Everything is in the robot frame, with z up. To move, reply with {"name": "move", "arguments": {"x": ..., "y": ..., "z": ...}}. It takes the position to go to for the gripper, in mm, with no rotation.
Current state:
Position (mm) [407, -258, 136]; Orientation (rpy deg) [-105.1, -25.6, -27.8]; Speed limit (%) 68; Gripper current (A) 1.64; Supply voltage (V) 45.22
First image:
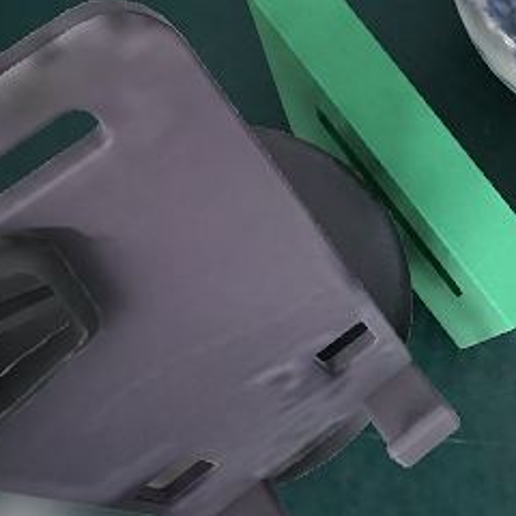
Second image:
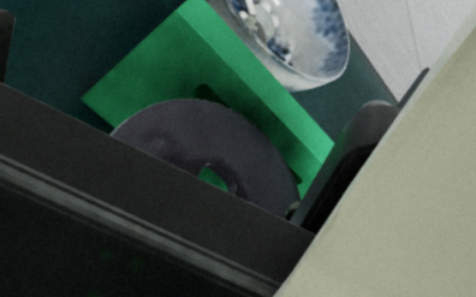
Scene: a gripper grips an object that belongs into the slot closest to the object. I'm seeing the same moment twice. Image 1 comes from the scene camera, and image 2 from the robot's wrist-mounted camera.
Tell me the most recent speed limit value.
68%
